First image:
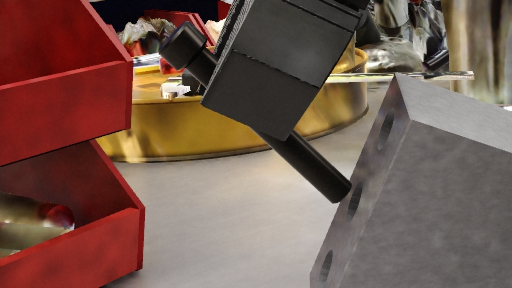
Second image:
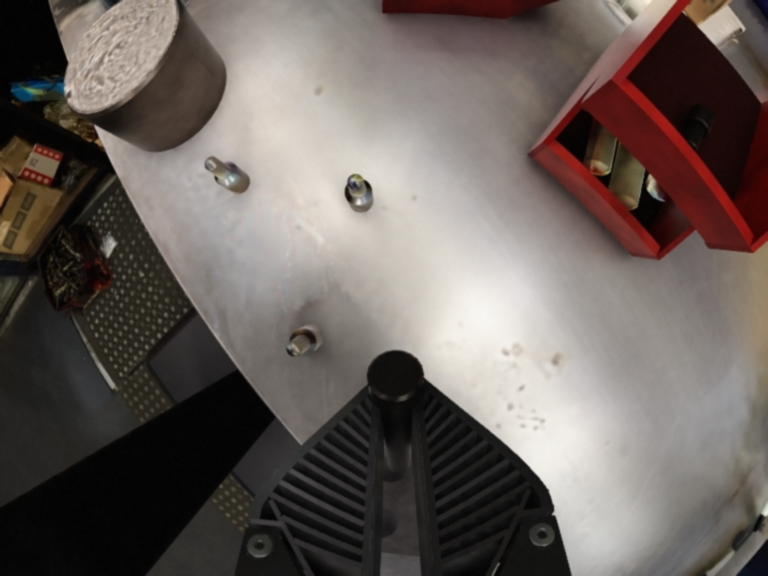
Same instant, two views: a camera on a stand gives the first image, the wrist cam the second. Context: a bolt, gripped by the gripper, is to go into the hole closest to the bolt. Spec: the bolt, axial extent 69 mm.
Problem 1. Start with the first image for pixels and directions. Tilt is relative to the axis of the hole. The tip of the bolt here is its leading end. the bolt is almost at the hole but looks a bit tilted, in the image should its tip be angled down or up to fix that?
its tip should be angled up.
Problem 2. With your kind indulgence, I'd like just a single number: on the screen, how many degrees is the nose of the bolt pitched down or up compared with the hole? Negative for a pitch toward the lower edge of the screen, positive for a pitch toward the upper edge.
-23°
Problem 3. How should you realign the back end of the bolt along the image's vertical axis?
Tilt it down
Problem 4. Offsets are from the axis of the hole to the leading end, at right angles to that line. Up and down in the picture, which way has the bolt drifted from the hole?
Up
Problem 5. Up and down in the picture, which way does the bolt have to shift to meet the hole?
Down
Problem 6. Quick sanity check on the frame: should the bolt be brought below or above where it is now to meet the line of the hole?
Below
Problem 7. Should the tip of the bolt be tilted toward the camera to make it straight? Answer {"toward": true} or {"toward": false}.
{"toward": true}
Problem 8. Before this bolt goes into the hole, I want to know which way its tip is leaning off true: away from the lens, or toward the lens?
Away from the lens
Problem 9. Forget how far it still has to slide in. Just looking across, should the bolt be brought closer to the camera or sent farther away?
closer
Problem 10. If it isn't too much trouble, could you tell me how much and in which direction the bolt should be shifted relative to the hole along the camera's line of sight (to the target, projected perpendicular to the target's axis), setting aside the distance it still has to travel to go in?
3 mm toward the camera
